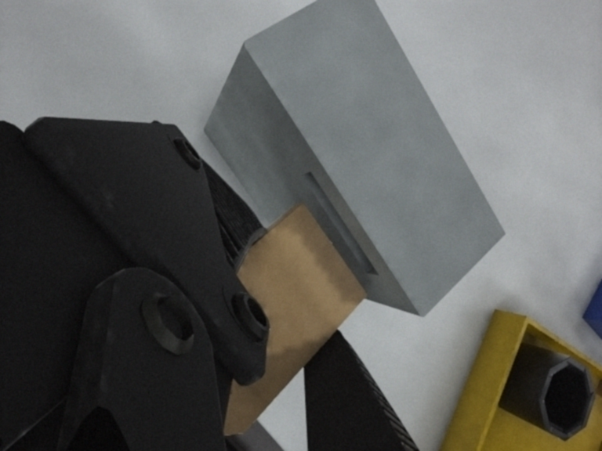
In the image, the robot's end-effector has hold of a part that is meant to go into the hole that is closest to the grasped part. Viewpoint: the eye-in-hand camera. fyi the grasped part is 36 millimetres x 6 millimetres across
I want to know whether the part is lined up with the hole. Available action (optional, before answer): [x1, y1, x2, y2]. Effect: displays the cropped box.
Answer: [200, 90, 410, 300]
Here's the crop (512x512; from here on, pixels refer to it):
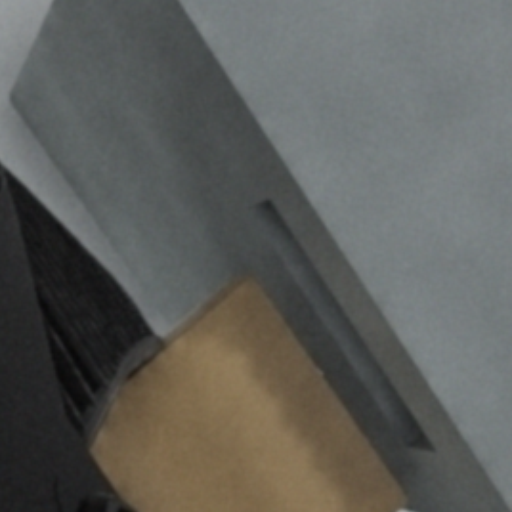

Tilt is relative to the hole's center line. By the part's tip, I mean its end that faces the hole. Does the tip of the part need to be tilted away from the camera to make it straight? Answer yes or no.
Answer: no

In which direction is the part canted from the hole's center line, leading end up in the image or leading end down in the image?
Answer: Up

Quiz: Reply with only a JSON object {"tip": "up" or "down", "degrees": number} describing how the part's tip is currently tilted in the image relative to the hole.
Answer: {"tip": "up", "degrees": 4}

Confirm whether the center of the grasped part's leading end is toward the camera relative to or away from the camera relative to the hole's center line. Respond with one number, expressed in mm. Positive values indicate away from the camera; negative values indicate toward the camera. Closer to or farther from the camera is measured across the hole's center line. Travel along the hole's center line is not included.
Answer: 6

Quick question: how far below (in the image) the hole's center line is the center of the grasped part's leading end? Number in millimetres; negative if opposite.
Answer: 4

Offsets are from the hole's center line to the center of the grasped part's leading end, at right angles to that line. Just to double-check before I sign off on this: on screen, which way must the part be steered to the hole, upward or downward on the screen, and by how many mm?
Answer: Upward, 4 mm
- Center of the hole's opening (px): (342, 330)
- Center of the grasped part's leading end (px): (321, 390)
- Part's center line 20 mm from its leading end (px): (211, 498)
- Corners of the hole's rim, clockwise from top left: (246, 207), (269, 198), (437, 452), (406, 446)
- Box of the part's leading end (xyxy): [229, 272, 410, 499]
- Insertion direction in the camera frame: [0.75, -0.59, 0.30]
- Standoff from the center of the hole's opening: 5 mm
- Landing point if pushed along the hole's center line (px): (350, 366)
